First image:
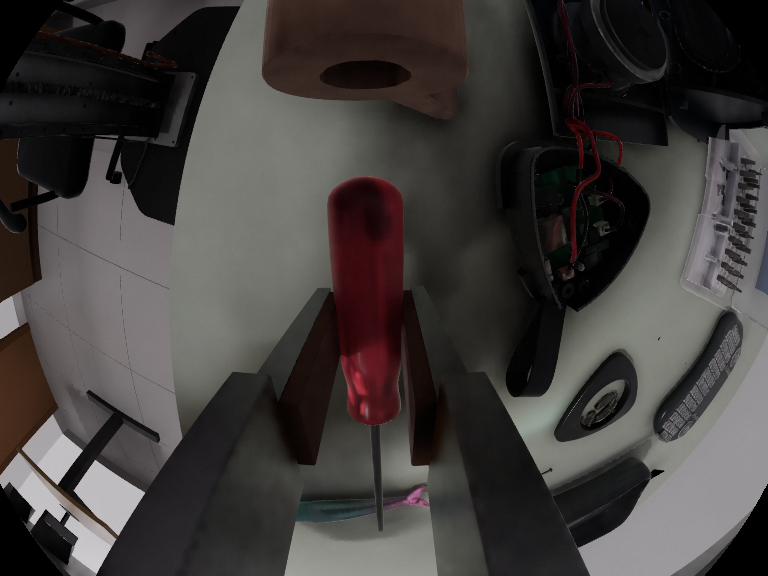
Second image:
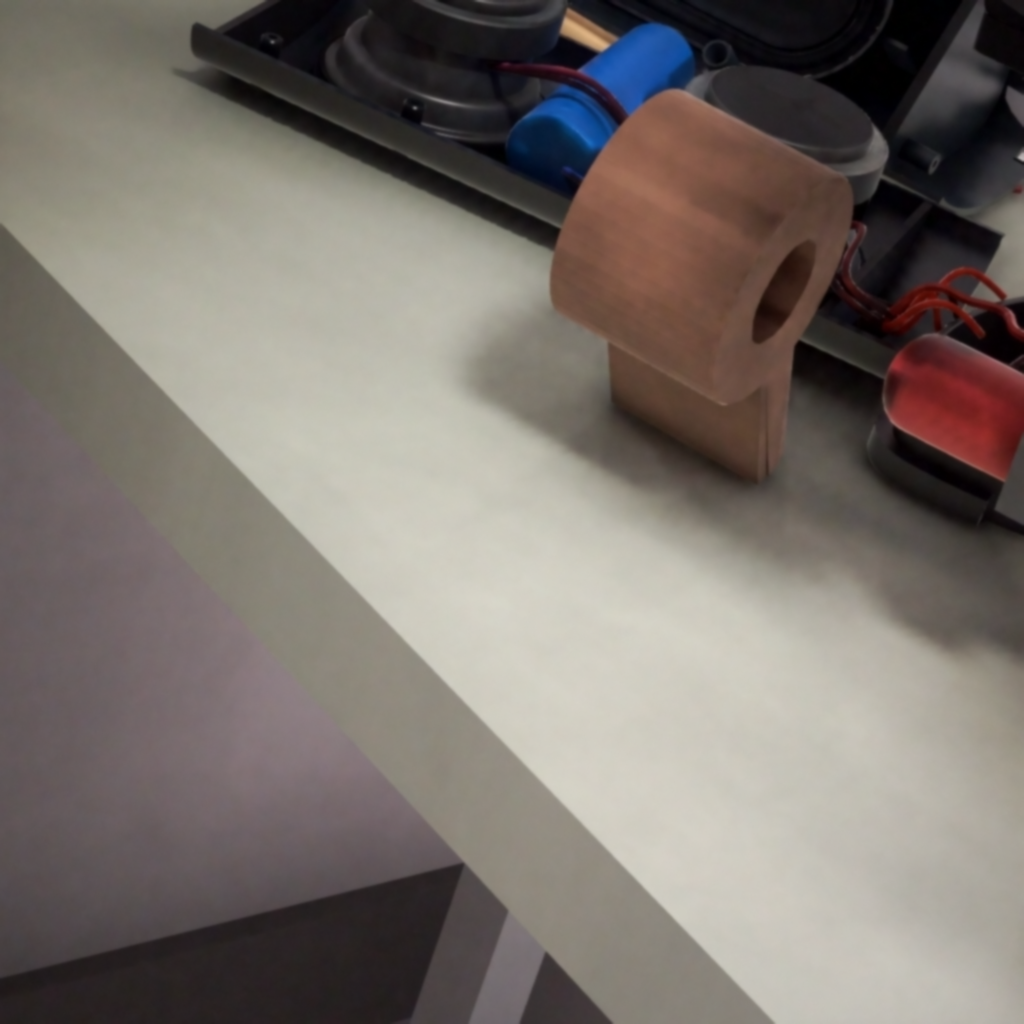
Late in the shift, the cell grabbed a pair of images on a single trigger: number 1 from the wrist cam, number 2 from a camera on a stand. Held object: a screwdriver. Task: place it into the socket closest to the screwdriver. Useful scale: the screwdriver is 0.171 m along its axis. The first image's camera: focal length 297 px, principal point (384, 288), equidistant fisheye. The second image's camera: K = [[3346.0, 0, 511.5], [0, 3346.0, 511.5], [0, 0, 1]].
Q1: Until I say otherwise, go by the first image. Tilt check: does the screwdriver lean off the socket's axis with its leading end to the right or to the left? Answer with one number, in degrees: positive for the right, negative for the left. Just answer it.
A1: 0
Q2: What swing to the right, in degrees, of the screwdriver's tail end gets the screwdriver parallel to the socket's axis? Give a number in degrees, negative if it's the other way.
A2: 0
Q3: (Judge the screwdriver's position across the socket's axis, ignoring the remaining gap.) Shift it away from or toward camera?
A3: Toward
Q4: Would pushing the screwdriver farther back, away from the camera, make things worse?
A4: Yes
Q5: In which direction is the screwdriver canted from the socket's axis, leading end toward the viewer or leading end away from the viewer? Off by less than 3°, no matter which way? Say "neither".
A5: neither
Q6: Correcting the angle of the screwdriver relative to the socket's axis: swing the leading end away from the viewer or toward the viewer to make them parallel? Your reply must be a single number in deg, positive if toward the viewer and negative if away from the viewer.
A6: 1
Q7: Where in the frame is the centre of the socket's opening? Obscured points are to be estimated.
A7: (365, 76)
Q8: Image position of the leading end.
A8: (364, 176)
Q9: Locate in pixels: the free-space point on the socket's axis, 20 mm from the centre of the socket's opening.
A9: (366, 160)
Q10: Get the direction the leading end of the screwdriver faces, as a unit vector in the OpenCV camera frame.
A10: [-0.02, -0.94, -0.35]
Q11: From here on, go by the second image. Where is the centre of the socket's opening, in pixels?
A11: (784, 291)
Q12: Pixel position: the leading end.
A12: (893, 366)
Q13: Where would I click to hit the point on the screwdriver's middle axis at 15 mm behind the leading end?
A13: (967, 405)
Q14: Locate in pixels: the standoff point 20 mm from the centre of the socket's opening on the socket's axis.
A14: (880, 344)
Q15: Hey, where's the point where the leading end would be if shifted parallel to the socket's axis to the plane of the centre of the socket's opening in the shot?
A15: (778, 303)
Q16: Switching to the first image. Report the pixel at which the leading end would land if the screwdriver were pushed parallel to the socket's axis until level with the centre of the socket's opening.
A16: (363, 79)
